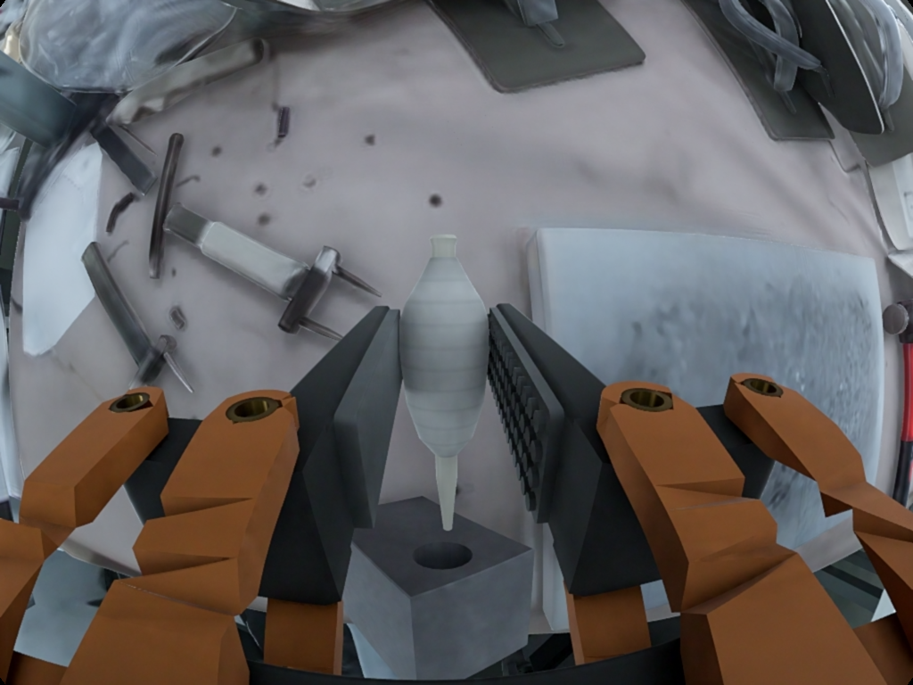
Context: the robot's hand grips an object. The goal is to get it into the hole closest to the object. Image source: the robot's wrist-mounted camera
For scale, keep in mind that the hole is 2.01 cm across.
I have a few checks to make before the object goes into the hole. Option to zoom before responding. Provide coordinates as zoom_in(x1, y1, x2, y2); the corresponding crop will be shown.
zoom_in(250, 310, 580, 640)
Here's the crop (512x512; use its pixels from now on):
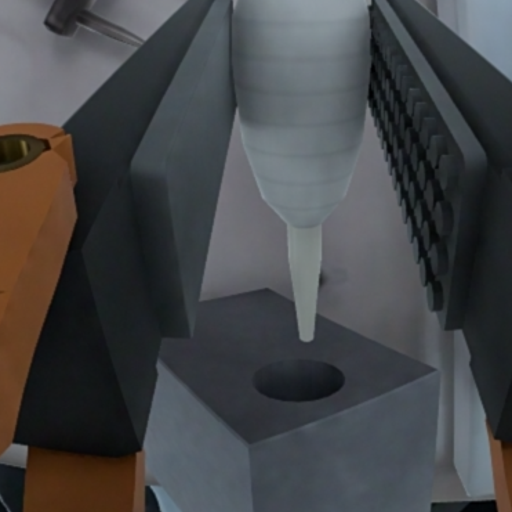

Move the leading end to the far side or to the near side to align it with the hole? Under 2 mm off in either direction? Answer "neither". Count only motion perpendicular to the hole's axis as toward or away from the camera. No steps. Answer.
neither

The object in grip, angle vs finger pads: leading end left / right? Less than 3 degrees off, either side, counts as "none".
none

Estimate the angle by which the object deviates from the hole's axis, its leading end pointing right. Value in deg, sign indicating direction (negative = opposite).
0

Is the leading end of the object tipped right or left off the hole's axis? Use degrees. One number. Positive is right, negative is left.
0

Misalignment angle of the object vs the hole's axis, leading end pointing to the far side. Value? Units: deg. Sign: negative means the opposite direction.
+12

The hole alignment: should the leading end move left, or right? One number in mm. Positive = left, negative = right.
+1.9

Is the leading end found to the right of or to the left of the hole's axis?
Right

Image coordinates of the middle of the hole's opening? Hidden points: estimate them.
(298, 379)

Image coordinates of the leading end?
(306, 337)

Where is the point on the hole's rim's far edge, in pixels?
(298, 359)

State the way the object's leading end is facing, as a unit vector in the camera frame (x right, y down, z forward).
[0.01, 0.99, 0.17]

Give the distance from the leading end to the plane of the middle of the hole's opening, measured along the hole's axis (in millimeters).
10.3 mm

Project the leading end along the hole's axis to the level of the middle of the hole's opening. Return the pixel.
(307, 379)
